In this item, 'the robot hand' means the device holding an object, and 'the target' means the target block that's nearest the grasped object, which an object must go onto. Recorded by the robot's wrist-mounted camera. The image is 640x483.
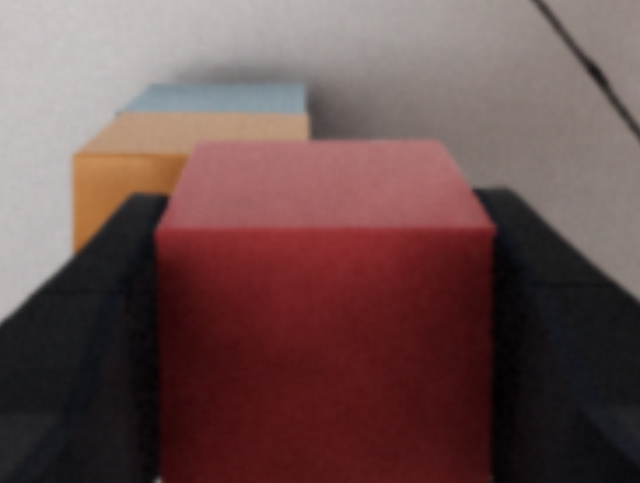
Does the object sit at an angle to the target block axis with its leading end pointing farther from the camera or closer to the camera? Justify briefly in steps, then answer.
Leading end at (318, 258)
30 mm back along its center line: (324, 351)
If it were straight, that would be at (320, 340)
The difference has a component of 10.0 px farther from the camera
At about 7.48 px/mm, that's 10.0 / 7.48 = 1.3 mm
Its rear end leans asin(1.3 / 30) = 2° that way, so its leading end points closer to the camera
Answer: closer
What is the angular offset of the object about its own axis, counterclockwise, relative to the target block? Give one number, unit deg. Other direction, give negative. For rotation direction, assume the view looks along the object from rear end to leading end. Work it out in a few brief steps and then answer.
Across its leading end, its midline runs from (197, 259) to (439, 258)
Matched to the target block, that would run from (197, 257) to (439, 259)
So it's rolled about 1° counterclockwise
Answer: +1
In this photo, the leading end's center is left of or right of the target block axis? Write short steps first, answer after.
Leading end at (318, 258), target block at (188, 271)
Gap along the axis ≈ 3.6 mm
Pushed straight on, it lands at (318, 251)
Its miss has a component of 123.8 px right
Scale that way ≈ 5.93 px/mm
Offset = 123.8 / 5.93 = 20.9 mm
Answer: right
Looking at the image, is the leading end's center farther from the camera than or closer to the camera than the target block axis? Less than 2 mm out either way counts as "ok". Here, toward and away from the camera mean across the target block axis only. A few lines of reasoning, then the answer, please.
Leading end at (318, 258), target block at (188, 271)
Gap along the axis ≈ 3.6 mm
Pushed straight on, it lands at (318, 251)
Its miss has a component of 44.2 px closer to the camera
Scale that way ≈ 5.78 px/mm
Offset = 44.2 / 5.78 = 7.6 mm
Answer: closer
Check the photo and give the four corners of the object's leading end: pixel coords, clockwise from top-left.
(195, 139), (442, 139), (437, 373), (199, 374)
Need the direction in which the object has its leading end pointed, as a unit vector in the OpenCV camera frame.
[0.00, -0.12, 0.99]
